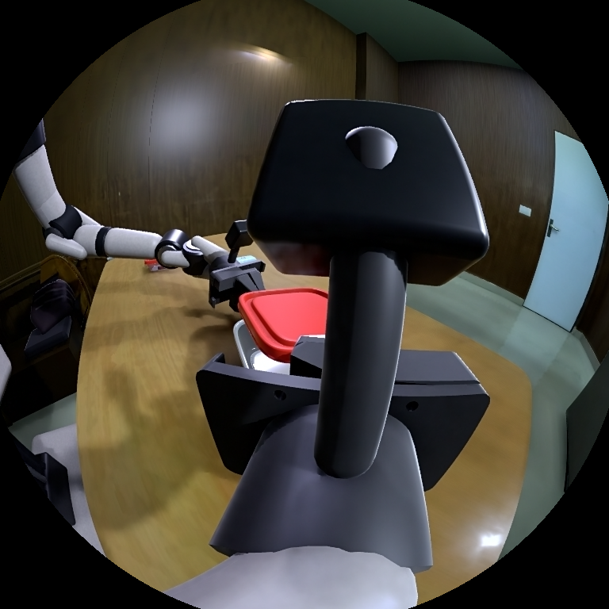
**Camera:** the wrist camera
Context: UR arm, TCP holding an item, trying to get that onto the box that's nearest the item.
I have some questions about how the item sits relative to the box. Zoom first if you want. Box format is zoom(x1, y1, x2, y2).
zoom(170, 240, 430, 500)
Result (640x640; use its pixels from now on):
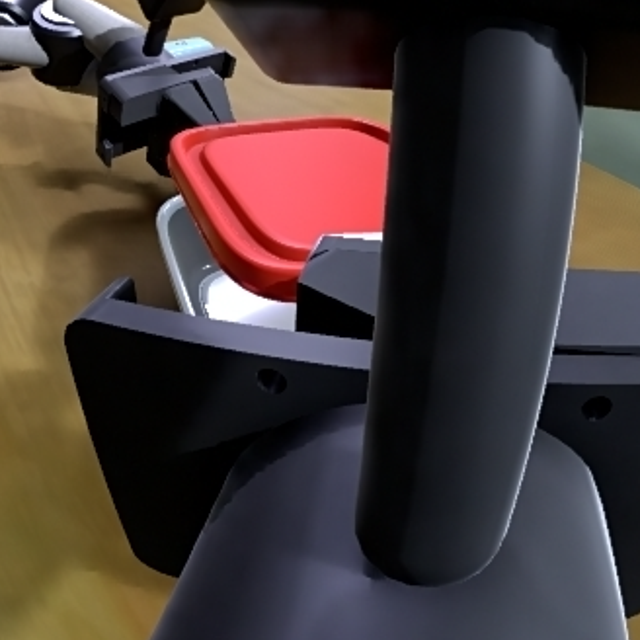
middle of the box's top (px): (298, 258)
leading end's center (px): (326, 187)
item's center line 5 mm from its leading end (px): (327, 176)
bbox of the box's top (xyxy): [146, 161, 497, 426]
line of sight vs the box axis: 50 degrees
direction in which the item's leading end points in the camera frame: [-0.05, 0.94, 0.33]
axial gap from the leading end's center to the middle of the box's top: 40.2 mm
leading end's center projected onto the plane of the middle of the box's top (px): (321, 259)
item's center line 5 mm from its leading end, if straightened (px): (327, 177)
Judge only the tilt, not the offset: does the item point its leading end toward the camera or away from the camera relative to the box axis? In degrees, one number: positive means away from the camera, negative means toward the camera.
-10
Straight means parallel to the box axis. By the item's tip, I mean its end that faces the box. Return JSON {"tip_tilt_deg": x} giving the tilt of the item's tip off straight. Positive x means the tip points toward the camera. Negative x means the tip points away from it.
{"tip_tilt_deg": 10}
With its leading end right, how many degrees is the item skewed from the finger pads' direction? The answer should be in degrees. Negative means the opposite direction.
-2
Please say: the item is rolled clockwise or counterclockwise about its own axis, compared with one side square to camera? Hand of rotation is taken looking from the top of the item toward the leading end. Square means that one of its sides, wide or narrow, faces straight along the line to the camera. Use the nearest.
counterclockwise
